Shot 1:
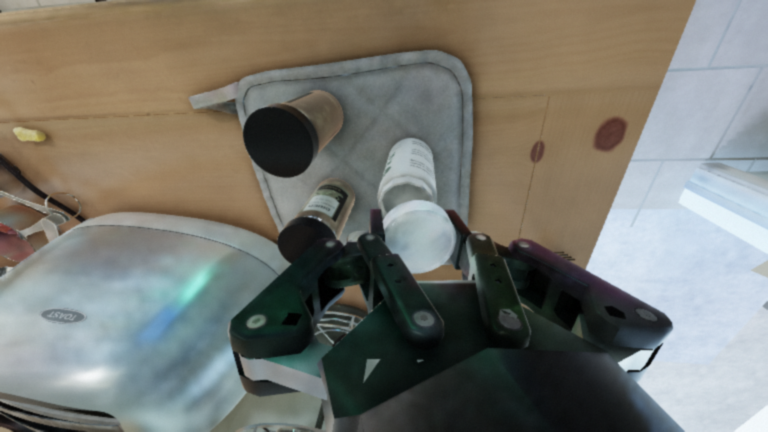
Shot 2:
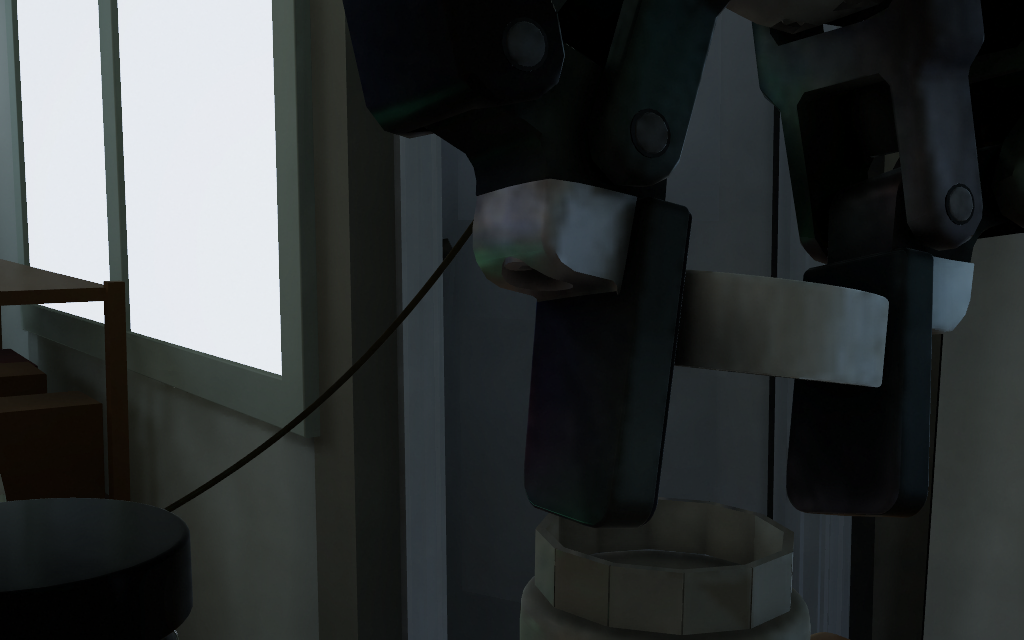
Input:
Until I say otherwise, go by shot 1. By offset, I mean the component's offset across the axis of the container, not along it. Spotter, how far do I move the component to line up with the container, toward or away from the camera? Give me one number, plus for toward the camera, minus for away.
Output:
+4 mm

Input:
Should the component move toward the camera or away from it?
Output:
toward

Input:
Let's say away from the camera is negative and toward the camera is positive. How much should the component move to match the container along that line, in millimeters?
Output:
+4 mm

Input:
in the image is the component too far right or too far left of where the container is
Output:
too far right

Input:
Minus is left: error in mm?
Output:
6 mm

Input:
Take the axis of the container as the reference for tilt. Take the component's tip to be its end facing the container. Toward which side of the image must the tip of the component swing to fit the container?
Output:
Right

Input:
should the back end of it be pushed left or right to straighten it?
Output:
left

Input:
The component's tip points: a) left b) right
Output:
a

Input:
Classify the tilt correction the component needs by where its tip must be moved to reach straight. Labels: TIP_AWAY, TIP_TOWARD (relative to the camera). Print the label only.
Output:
TIP_TOWARD
